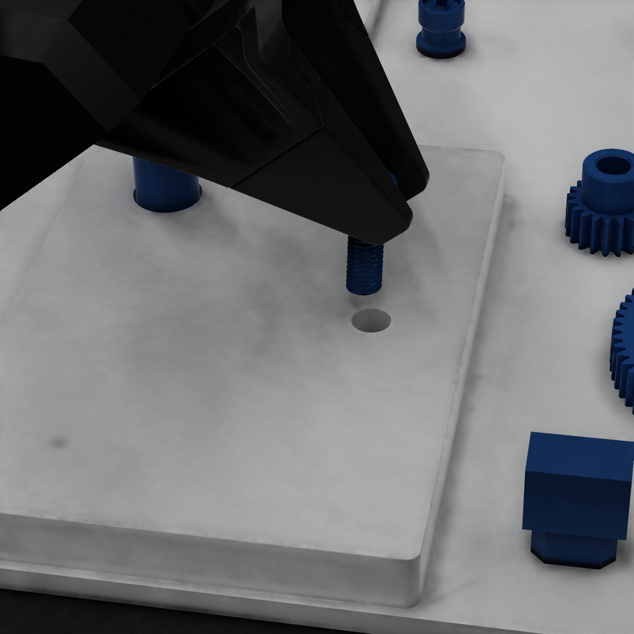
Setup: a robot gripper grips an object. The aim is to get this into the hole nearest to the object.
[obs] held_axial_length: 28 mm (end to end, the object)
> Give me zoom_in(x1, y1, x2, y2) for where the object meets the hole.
zoom_in(290, 210, 450, 370)
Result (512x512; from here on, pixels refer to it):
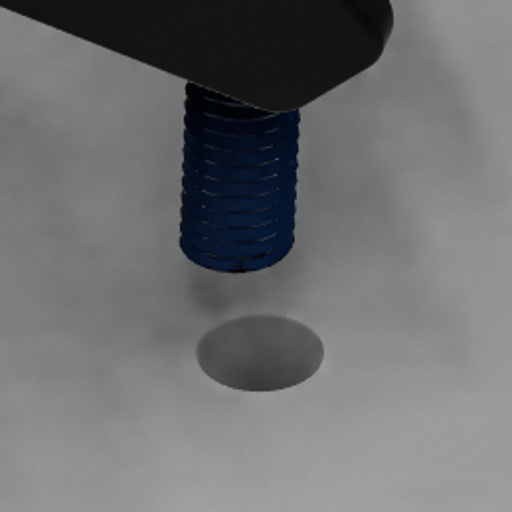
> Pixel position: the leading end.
[236, 243]
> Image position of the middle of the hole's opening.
[260, 351]
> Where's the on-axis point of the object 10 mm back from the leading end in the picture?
[241, 125]
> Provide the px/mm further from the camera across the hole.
8.5
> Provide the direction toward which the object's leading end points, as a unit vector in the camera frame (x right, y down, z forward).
[-0.02, 0.82, 0.57]
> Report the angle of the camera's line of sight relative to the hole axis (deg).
52.5
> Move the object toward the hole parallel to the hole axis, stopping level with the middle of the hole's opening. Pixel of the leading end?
[237, 322]
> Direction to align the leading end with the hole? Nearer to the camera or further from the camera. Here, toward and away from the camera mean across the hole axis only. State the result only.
nearer
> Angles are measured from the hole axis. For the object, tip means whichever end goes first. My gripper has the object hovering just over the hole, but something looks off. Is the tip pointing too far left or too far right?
Too far left.
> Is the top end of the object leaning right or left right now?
Right
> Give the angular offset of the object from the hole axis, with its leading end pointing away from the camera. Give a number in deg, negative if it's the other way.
-2.8
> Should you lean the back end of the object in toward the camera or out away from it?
toward
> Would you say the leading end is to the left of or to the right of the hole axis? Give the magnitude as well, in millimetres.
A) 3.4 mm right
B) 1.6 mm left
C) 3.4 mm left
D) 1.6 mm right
B
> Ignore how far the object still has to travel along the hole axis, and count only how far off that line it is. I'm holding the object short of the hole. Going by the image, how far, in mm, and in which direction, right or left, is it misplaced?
1.6 mm, left
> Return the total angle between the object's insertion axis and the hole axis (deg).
3.8
